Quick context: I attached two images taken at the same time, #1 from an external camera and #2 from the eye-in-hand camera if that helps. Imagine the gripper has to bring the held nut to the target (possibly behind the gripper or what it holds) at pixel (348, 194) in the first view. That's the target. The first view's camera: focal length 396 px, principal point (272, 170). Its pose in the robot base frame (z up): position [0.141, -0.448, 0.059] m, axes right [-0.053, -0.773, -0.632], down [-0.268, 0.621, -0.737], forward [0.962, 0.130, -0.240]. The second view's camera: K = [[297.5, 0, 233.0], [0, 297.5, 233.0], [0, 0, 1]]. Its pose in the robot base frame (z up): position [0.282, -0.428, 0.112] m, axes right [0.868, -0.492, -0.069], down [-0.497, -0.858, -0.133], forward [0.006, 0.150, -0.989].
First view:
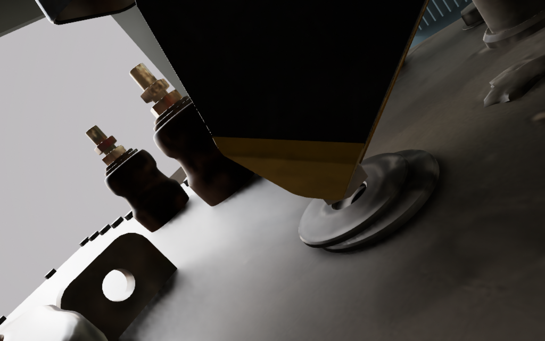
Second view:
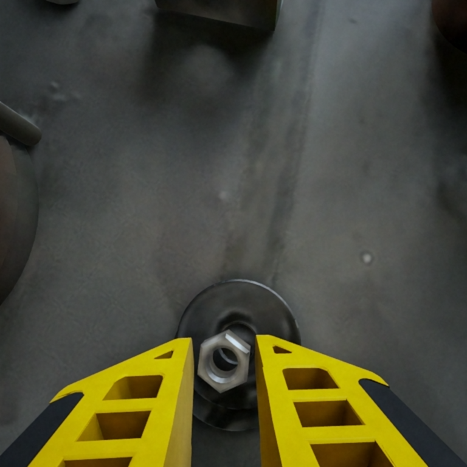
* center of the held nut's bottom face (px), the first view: (345, 185)
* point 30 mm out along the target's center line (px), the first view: (293, 126)
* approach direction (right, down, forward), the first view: [0.63, 0.74, 0.24]
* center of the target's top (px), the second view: (237, 342)
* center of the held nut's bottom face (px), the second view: (226, 356)
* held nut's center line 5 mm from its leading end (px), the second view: (224, 361)
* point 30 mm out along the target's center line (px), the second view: (230, 370)
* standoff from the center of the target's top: 0.0052 m
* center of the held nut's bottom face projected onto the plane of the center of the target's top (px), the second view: (227, 352)
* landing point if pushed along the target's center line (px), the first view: (355, 197)

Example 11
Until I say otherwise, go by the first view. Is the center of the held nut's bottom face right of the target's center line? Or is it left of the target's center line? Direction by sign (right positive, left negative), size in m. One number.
0.0011

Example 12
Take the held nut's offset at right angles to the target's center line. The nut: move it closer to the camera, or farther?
Farther

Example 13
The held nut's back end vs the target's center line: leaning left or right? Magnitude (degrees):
0.8 degrees left

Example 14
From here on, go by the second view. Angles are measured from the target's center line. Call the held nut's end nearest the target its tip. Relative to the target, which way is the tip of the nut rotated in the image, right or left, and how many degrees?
Right, 1.8 degrees

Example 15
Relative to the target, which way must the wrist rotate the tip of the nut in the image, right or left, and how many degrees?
Left, 1.8 degrees
